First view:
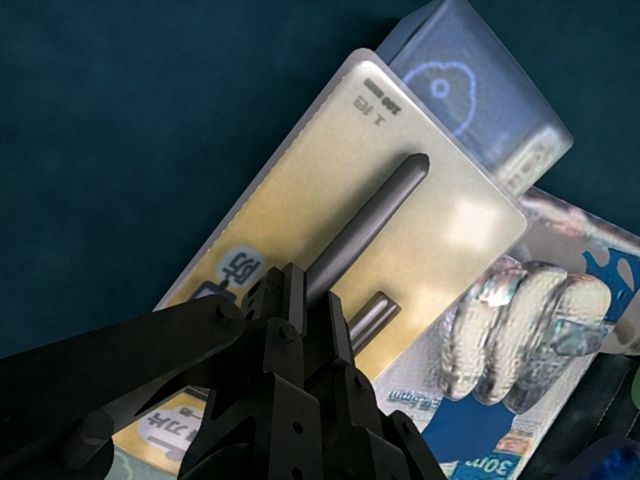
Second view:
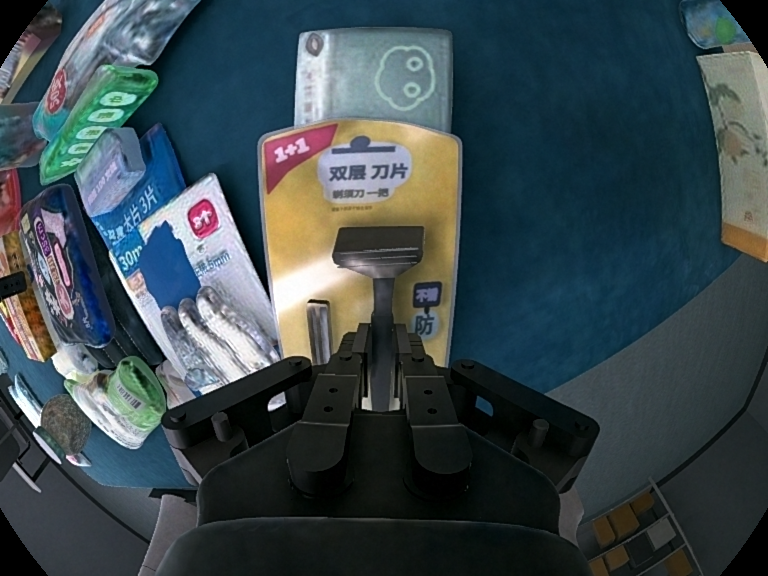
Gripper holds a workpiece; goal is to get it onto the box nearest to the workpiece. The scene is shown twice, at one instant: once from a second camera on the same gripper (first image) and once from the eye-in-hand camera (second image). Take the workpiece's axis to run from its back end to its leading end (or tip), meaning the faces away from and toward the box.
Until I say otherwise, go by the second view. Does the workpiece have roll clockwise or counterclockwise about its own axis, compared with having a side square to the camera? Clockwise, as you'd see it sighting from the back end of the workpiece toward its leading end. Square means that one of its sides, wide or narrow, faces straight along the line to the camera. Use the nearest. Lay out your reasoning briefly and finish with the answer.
Across its leading end, its midline runs from (272, 308) to (456, 310)
Square to the camera, that would run from (271, 296) to (454, 322)
So it's rolled about 9° counterclockwise
=> counterclockwise

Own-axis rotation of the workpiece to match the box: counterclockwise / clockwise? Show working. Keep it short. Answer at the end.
Across its leading end, its midline runs from (272, 308) to (456, 310)
Matched to the box, that would run from (272, 306) to (456, 312)
So it's rolled about 2° counterclockwise
=> clockwise

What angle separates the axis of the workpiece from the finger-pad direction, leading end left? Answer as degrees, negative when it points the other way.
0

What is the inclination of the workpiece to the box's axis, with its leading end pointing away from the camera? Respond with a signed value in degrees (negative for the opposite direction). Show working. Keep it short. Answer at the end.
Leading end at (362, 310)
10 mm back along its center line: (361, 319)
If it were straight, that would be at (361, 319)
The difference has a component of 0.1 px toward the camera
At about 1.77 px/mm, that's 0.1 / 1.77 = 0.1 mm
Its back end leans asin(0.1 / 10) = 1° that way, so its leading end points away from the camera
=> +1

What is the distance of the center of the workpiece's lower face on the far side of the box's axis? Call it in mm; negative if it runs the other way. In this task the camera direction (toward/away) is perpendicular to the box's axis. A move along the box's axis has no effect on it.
+8.4

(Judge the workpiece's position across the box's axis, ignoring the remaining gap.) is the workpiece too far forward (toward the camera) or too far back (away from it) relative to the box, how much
too far back, 8.4 mm
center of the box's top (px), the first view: (276, 331)
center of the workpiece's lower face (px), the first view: (293, 324)
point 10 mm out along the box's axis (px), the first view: (277, 345)
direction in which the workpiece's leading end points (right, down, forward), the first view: [-0.13, -0.35, 0.93]
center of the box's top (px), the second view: (366, 293)
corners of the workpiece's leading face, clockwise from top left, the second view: (257, 126), (467, 121), (438, 431), (297, 429)
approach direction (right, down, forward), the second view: [-0.01, -0.38, 0.92]
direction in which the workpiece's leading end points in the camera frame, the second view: [0.00, -0.38, 0.93]
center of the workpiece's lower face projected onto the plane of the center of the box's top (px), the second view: (363, 307)
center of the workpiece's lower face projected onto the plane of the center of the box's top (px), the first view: (292, 320)

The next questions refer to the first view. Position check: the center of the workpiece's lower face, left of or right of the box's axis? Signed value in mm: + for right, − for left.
+7.0

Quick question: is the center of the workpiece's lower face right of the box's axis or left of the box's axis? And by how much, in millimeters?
right, 7.0 mm
